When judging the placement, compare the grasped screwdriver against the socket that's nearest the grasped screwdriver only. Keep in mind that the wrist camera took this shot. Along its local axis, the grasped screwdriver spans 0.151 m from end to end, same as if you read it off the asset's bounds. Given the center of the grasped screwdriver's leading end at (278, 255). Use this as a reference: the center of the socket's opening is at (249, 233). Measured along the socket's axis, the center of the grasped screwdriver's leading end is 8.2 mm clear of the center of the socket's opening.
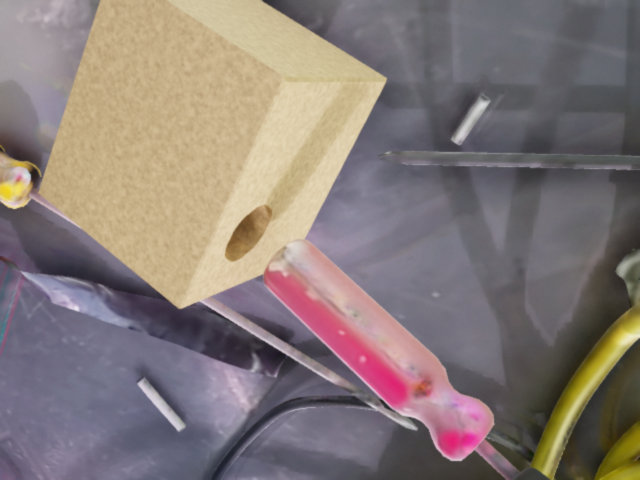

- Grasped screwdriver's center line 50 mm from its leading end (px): (422, 390)
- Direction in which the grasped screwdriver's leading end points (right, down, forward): [-0.71, -0.64, 0.29]
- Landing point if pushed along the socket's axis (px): (254, 237)

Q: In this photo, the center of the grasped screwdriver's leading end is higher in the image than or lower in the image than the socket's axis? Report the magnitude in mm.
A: 0 mm

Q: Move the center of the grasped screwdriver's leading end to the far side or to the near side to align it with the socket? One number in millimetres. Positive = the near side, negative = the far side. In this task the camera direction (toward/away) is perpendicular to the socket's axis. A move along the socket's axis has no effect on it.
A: 5
